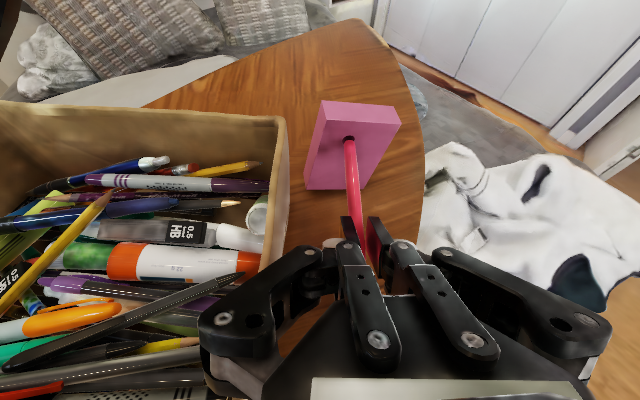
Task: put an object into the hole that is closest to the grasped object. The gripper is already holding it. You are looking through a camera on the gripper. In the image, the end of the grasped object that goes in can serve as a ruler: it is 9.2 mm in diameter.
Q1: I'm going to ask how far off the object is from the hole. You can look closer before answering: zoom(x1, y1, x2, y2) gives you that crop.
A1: zoom(290, 90, 390, 190)
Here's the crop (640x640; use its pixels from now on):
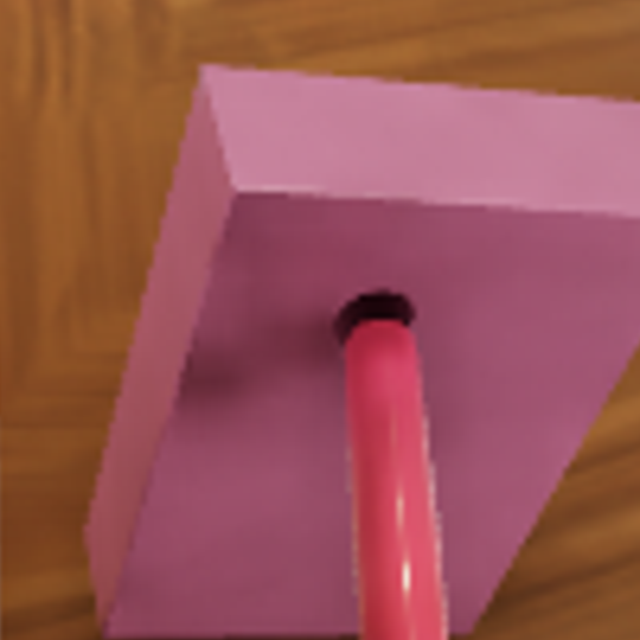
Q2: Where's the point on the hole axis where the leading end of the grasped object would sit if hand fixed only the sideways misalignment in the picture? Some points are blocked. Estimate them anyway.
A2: (378, 335)
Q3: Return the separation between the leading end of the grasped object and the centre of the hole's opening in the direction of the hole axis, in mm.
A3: 2 mm
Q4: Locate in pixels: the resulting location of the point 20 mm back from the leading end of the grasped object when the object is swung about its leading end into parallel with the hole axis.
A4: (415, 456)
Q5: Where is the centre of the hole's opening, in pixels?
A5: (373, 320)
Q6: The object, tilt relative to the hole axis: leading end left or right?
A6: Right
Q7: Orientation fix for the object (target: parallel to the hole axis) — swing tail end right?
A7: Yes
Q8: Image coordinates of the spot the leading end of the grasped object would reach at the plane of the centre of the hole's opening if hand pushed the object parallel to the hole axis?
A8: (374, 320)
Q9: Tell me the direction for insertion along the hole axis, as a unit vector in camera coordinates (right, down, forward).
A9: [-0.16, -0.83, 0.53]
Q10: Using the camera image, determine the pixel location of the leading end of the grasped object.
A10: (379, 335)
